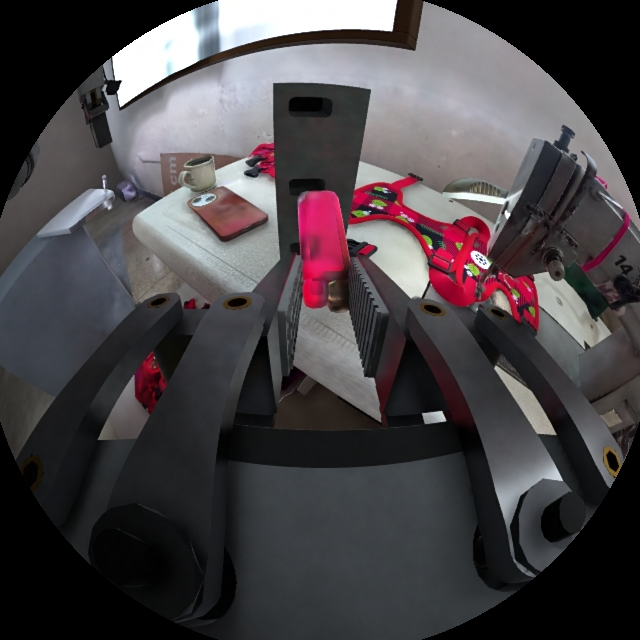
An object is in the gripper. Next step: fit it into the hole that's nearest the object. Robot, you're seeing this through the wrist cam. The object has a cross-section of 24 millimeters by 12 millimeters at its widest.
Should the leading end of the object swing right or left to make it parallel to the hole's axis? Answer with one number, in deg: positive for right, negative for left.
-7
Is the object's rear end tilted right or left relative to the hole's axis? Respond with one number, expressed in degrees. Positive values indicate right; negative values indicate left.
-7
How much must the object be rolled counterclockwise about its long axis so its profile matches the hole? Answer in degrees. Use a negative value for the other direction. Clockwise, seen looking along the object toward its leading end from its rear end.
-3
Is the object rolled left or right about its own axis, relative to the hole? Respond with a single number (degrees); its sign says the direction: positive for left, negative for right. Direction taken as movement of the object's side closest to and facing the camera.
3
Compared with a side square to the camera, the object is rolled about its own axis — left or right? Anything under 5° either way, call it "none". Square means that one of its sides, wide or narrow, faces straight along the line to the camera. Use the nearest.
right
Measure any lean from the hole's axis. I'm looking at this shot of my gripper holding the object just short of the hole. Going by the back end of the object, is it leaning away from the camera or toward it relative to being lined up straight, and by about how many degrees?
Away from the camera, 14°
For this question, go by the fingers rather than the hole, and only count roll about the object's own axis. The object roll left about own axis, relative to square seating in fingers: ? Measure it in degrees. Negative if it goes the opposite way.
-1
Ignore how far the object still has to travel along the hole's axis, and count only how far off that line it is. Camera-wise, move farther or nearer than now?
Farther
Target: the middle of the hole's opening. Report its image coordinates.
(306, 187)
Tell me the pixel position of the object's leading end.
(317, 195)
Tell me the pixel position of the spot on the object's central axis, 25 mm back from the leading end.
(320, 225)
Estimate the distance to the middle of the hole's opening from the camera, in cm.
16.7 cm
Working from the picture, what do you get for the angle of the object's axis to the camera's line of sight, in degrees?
42°
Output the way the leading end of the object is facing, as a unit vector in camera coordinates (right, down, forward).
[-0.09, -0.95, 0.29]
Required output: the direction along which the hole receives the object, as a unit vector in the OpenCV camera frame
[-0.15, -0.84, 0.52]
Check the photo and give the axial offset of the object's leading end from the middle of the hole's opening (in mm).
21 mm
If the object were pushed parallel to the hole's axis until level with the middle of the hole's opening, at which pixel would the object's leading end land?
(312, 182)
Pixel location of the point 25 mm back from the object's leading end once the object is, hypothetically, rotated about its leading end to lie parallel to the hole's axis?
(323, 216)
